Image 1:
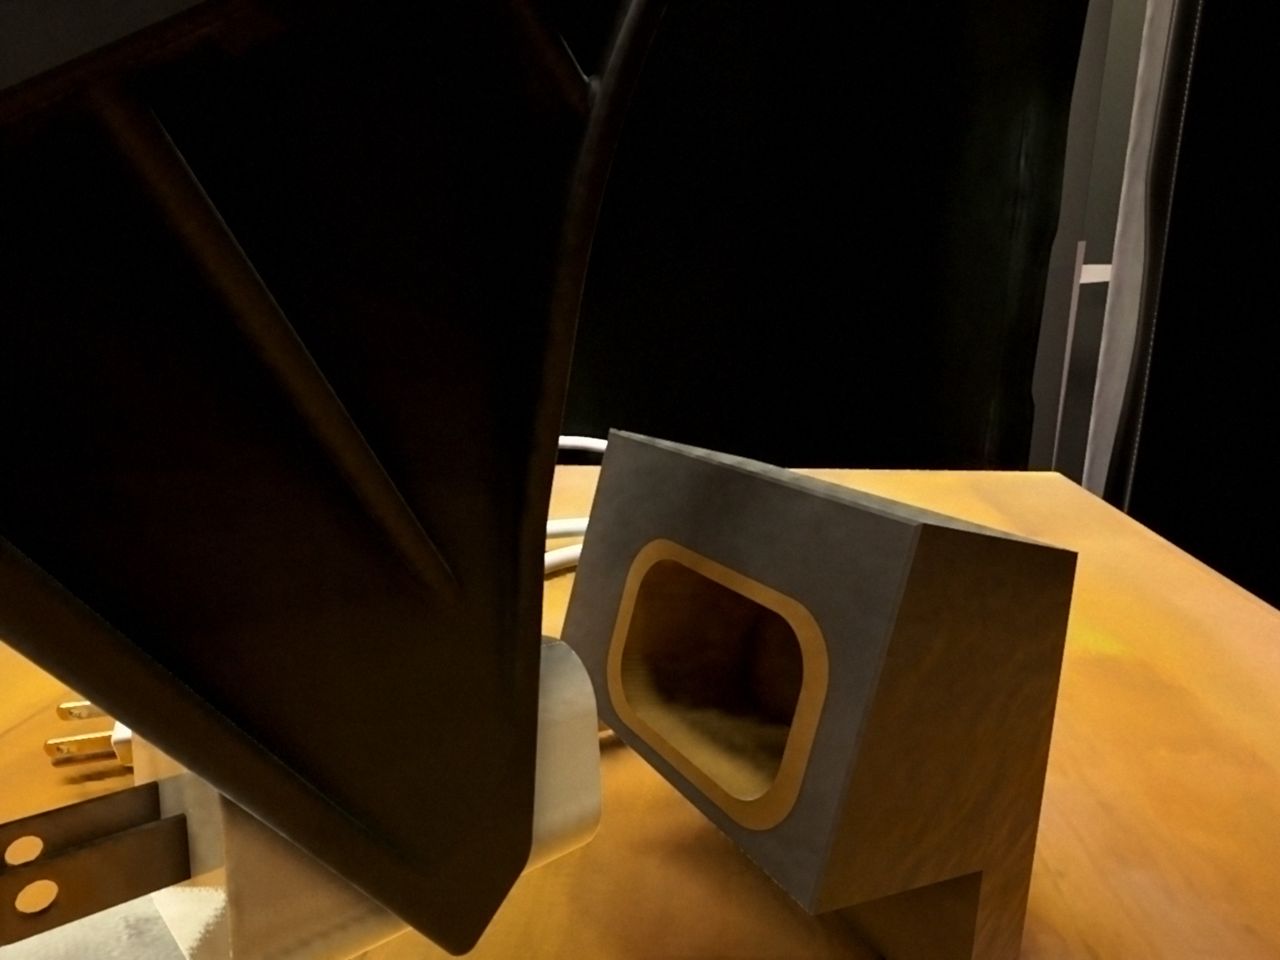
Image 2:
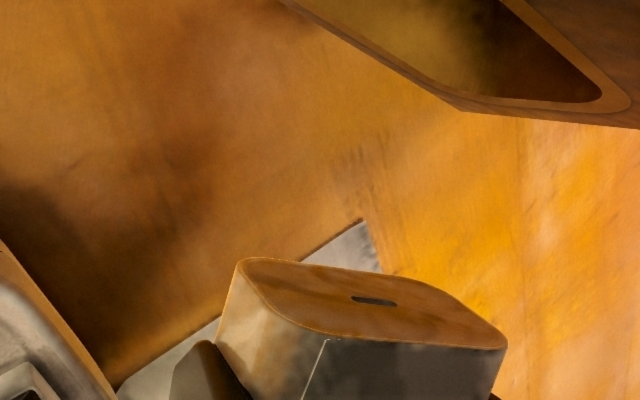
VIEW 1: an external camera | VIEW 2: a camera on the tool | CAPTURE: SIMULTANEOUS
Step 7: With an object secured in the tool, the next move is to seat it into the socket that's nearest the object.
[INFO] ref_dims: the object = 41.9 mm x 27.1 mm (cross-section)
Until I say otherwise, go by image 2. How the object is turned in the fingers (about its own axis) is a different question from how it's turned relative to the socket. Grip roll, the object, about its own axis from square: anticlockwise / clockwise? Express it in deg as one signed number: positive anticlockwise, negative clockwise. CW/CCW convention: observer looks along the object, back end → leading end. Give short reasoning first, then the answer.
Across its leading end, its midline runs from x=250, y=286 to x=477, y=312
Square in the fingers, that would run from x=250, y=286 to x=477, y=313
So it's rolled about 0°
Final answer: 0

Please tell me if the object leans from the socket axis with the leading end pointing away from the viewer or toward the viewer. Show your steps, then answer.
If it were straight, the object would be seen about 94° from end-on
It's seen about 108° from end-on
Its back end leans 108 - 94 = 14° away from the viewer, so its leading end points toward the viewer
Final answer: Toward

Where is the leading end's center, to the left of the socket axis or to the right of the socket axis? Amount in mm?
Left, 0.2 mm

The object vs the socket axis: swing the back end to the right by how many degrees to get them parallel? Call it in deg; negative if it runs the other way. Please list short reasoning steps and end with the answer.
Leading end at x=374, y=301
10 mm back along its center line: x=355, y=358
If it were straight, that would be at x=355, y=363
The difference has a component of 1.5 px to the left
At about 6.48 px/mm, that's 1.5 / 6.48 = 0.2 mm
Its back end leans asin(0.2 / 10) = 1° that way, so its leading end points to the right
Final answer: 1

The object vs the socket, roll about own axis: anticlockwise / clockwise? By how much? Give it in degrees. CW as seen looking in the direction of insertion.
Anticlockwise, 14°

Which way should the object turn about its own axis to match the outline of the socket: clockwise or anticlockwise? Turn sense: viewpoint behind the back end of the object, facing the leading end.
Clockwise

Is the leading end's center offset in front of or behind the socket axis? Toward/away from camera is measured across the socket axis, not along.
Behind

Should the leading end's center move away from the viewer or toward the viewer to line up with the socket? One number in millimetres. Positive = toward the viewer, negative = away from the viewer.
8.1

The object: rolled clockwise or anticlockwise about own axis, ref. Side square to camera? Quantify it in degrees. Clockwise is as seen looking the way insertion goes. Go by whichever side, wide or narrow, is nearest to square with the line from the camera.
Clockwise, 36°
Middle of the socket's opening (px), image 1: x=699, y=668
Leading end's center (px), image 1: x=506, y=719
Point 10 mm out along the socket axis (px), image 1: x=654, y=667
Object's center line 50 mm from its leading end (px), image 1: x=73, y=857
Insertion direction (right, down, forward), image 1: [0.81, 0.14, 0.58]
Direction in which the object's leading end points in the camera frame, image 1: [0.73, -0.06, 0.68]
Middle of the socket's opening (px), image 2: x=454, y=45
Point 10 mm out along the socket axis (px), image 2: x=434, y=110
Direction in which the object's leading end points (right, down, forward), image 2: [0.29, -0.94, -0.20]
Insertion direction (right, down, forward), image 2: [0.30, -0.95, 0.04]
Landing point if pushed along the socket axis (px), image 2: x=448, y=60
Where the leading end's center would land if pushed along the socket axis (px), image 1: x=713, y=711

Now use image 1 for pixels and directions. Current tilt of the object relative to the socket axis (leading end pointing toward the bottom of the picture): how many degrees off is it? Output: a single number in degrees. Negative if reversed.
-13

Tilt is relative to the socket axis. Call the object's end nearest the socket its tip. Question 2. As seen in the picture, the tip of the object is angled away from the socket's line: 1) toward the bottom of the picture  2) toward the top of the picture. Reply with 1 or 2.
2
